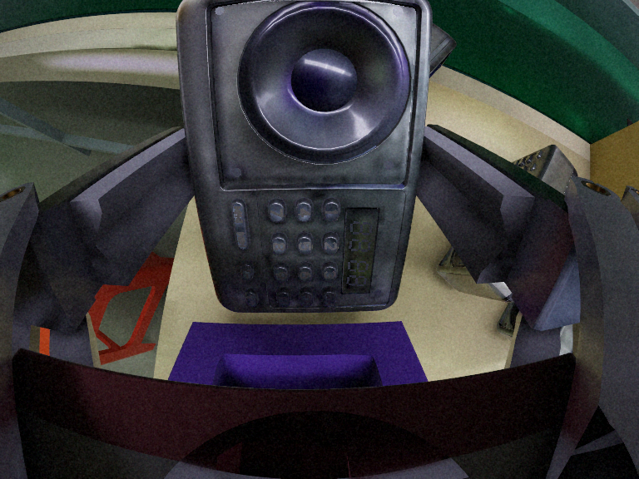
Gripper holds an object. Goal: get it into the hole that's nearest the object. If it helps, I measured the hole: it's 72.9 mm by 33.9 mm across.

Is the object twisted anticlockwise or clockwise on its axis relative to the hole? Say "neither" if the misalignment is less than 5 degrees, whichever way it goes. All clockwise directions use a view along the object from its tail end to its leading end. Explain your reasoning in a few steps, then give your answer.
Across its leading end, its midline runs from (232, 292) to (382, 290)
Matched to the hole, that would run from (231, 293) to (382, 288)
So it's rolled about 1° clockwise
=> neither
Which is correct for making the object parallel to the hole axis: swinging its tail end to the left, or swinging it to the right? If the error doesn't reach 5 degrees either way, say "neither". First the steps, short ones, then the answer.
Leading end at (307, 292)
50 mm back along its center line: (304, 176)
If it were straight, that would be at (308, 170)
The difference has a component of 4.0 px to the left
At about 2.91 px/mm, that's 4.0 / 2.91 = 1.4 mm
Its tail end leans asin(1.4 / 50) = 2° that way, so its leading end points to the right
=> neither
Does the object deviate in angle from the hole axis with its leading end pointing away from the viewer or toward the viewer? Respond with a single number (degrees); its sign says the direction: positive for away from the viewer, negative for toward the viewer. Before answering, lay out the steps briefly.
Leading end at (307, 292)
50 mm back along its center line: (304, 176)
If it were straight, that would be at (308, 170)
The difference has a component of 4.1 px toward the viewer
At about 0.52 px/mm, that's 4.1 / 0.52 = 7.9 mm
Its tail end leans asin(7.9 / 50) = 9° that way, so its leading end points away from the viewer
=> 9
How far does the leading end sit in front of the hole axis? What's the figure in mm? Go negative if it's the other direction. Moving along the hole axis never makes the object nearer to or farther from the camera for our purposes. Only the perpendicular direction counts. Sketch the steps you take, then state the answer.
Leading end at (307, 292), hole at (296, 382)
Gap along the axis ≈ 33.9 mm
Pushed straight in, it lands at (306, 351)
Its miss has a component of 30.1 px away from the viewer
Scale that way ≈ 1.55 px/mm
Offset = 30.1 / 1.55 = 19.4 mm
=> -19.4
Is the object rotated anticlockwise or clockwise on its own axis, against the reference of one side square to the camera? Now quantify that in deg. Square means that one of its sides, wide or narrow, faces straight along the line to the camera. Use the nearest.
Clockwise, 1 degree
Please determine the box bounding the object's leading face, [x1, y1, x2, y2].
[230, 271, 384, 315]
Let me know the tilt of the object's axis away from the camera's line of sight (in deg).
49 degrees
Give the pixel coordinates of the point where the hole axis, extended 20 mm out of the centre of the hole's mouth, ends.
(295, 348)
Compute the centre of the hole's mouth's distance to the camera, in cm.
13.7 cm
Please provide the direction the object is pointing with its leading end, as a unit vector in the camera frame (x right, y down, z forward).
[0.00, 0.85, 0.52]
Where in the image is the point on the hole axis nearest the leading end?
(294, 320)
